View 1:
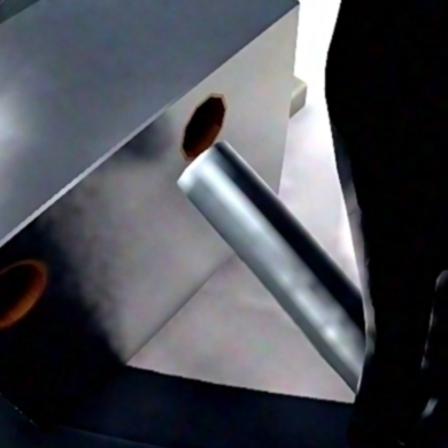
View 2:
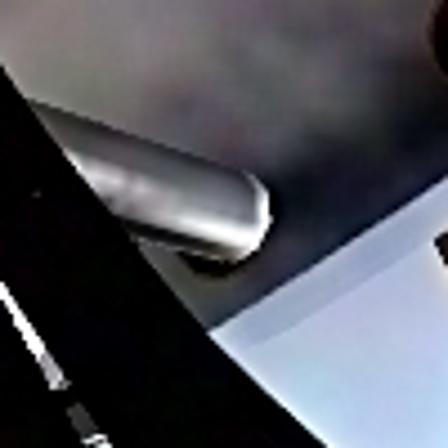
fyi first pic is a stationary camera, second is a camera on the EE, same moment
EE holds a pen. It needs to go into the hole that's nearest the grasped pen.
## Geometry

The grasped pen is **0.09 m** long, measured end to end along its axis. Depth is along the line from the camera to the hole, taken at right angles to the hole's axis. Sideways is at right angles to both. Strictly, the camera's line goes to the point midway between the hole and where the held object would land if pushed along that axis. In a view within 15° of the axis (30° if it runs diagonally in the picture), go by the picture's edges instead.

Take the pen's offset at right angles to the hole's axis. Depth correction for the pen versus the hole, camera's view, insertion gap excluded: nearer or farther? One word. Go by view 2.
farther
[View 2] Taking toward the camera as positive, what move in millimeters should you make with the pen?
-7.4 mm
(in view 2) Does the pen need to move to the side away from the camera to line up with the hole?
Yes
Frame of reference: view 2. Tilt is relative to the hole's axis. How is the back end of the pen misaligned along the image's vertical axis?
Tilted up
